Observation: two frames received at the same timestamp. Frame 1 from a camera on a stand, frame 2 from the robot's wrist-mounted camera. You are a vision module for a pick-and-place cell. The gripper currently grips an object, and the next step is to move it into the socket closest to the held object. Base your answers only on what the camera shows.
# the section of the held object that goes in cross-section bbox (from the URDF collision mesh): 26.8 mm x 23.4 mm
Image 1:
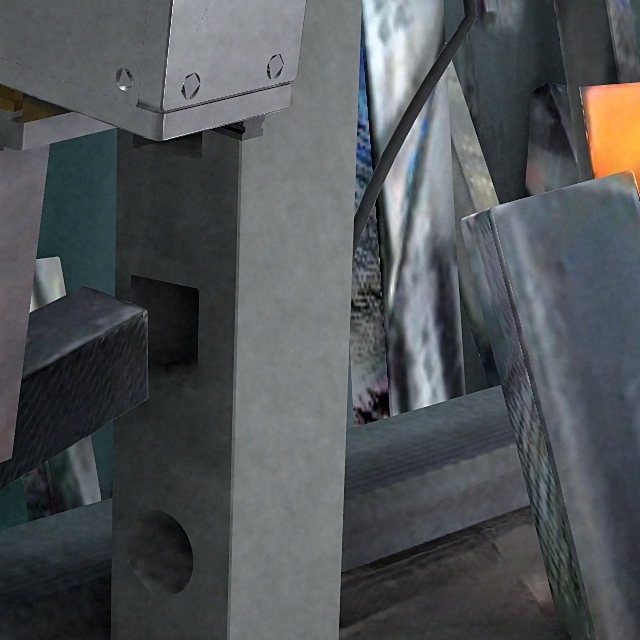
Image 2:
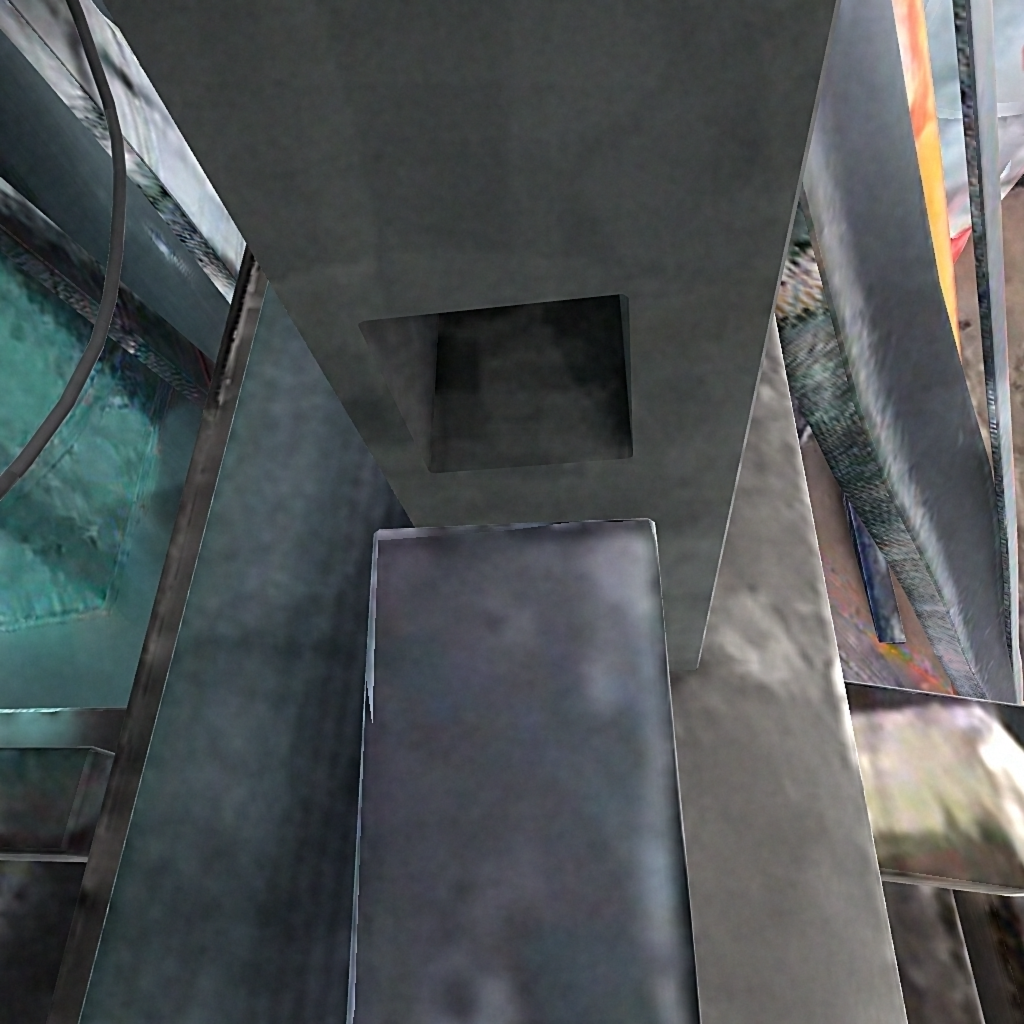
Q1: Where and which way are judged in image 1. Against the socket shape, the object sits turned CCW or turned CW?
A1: CW

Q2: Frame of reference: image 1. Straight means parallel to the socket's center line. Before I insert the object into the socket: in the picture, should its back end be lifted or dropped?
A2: Lifted

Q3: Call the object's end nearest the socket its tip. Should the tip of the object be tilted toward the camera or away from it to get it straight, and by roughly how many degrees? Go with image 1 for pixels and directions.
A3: Away from the camera, 5°

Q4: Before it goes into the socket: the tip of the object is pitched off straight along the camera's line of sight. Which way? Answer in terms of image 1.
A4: Toward the lens

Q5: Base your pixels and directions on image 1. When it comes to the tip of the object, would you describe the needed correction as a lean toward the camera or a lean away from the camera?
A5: Away

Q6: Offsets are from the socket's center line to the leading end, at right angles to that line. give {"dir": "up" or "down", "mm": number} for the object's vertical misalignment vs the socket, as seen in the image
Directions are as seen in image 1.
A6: {"dir": "up", "mm": 0.7}
